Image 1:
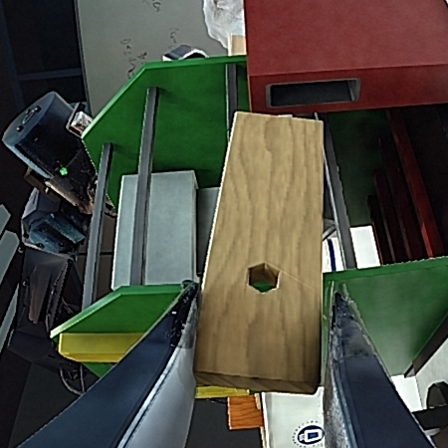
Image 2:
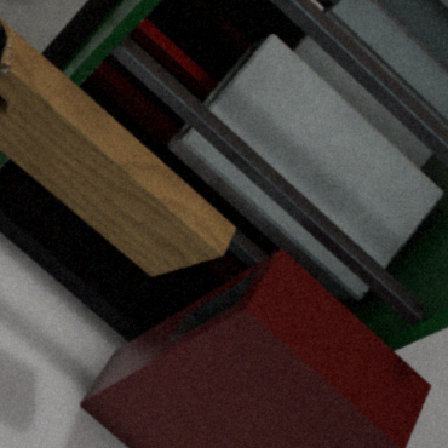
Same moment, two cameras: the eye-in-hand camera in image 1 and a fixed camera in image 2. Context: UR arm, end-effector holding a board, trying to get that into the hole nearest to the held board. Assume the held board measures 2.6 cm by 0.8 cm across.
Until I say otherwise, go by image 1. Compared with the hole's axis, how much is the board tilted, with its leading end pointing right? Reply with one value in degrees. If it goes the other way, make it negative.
8

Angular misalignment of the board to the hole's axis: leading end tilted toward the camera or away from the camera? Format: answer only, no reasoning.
away

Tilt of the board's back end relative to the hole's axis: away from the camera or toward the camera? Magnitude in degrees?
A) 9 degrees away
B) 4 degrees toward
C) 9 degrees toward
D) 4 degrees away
C

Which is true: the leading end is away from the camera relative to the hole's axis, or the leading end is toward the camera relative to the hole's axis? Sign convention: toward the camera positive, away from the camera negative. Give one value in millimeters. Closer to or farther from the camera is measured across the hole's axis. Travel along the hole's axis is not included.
2.9

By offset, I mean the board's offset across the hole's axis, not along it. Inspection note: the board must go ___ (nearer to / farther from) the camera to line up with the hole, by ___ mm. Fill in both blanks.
Farther from, 2.9 mm

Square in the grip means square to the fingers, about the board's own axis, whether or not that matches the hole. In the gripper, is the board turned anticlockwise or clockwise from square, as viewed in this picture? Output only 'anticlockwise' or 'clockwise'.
clockwise

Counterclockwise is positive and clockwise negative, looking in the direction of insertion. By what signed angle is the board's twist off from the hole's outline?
-6°

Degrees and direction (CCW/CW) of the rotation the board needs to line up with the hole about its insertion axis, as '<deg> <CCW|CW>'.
6 CCW

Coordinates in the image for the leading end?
x=278, y=124

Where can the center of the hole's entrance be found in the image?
x=313, y=93

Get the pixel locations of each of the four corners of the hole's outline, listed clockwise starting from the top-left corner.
x=269, y=85, x=357, y=79, x=354, y=100, x=270, y=106

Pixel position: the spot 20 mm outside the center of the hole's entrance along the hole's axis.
x=322, y=140

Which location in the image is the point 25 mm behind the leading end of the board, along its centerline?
x=272, y=186

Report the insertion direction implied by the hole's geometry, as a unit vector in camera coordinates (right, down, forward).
[-0.12, -0.74, 0.66]

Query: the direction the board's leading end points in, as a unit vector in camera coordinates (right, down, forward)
[0.03, -0.64, 0.77]

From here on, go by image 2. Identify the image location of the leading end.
x=193, y=254

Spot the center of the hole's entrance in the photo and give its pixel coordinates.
x=210, y=309

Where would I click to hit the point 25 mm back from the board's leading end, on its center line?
x=111, y=182

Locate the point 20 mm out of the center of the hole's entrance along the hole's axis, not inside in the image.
x=146, y=251

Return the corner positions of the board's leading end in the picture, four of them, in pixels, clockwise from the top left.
x=165, y=251, x=238, y=227, x=224, y=257, x=151, y=278

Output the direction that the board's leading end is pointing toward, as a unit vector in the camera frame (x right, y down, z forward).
[0.72, 0.61, 0.34]

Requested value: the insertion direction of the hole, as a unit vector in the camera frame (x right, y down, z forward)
[0.74, 0.66, 0.14]

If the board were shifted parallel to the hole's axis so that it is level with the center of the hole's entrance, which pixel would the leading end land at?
x=239, y=295

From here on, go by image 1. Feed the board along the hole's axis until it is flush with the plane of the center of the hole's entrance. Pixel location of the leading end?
x=274, y=92

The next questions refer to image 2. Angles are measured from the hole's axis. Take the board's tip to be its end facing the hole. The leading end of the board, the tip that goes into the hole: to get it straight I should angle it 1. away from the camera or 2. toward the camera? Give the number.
2

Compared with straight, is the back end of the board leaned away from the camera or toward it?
Toward the camera

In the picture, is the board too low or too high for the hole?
It's too high in the picture.

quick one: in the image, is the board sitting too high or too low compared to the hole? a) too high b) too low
a
